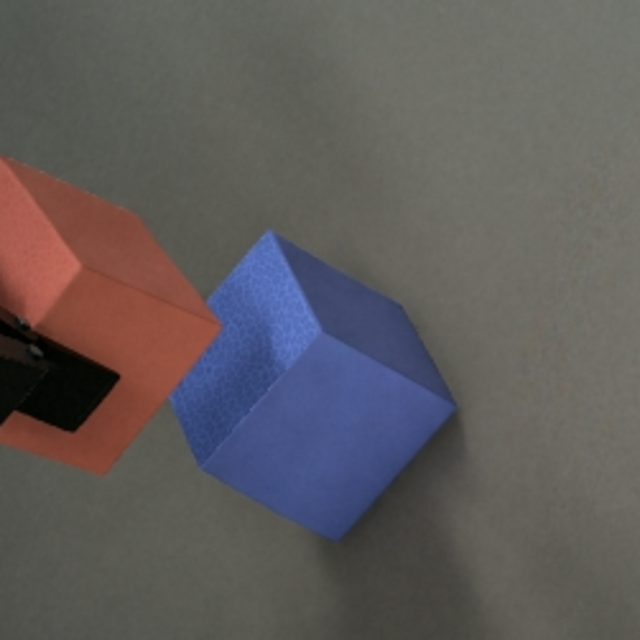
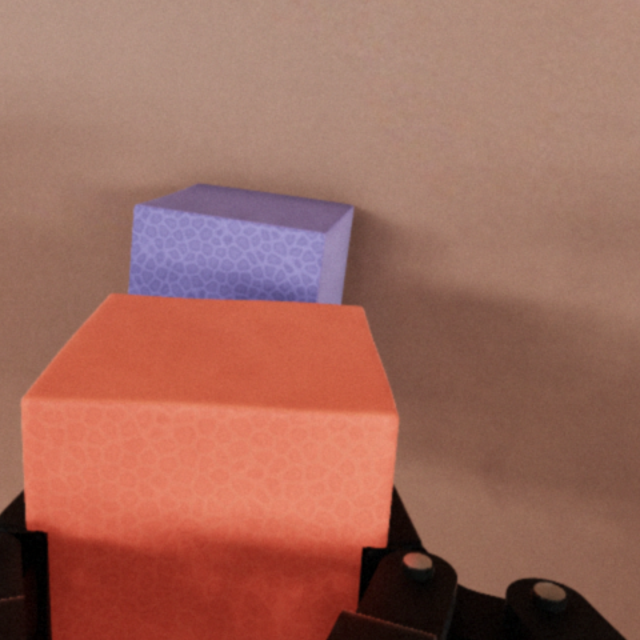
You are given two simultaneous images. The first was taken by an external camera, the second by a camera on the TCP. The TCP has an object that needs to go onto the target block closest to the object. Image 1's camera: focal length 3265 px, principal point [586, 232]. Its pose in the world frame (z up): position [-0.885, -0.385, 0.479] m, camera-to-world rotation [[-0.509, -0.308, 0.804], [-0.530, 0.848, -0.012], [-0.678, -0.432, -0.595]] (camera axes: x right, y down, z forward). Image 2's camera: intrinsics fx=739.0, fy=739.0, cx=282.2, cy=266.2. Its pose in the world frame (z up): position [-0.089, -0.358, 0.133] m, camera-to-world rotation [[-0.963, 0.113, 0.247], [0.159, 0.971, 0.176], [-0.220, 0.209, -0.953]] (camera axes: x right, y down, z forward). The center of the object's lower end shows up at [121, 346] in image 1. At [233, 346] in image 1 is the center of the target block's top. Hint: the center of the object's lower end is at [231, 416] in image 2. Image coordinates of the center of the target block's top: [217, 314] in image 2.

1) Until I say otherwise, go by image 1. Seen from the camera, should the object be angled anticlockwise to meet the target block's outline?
No
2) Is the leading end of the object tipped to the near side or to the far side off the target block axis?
far side
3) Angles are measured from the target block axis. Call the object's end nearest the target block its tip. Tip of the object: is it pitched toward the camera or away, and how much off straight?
Away, 11.0°
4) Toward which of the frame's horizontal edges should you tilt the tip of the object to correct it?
Toward the bottom edge
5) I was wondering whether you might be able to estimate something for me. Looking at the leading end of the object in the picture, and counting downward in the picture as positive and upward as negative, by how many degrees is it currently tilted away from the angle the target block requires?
-4.7°
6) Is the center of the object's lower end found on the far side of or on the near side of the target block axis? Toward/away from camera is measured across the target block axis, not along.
near side
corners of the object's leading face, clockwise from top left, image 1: [138, 213], [225, 327], [104, 482], [22, 363]
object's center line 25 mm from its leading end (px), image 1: [62, 322]
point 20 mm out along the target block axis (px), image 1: [186, 319]
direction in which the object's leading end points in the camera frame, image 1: [0.60, 0.31, 0.74]
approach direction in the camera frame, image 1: [0.68, 0.43, 0.60]
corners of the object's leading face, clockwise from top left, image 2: [108, 291], [364, 304], [346, 531], [110, 518]
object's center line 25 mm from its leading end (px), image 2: [222, 467]
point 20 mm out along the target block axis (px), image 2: [195, 334]
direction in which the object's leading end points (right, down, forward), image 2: [0.02, -0.24, 0.97]
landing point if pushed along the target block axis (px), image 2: [273, 358]
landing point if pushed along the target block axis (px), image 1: [228, 403]
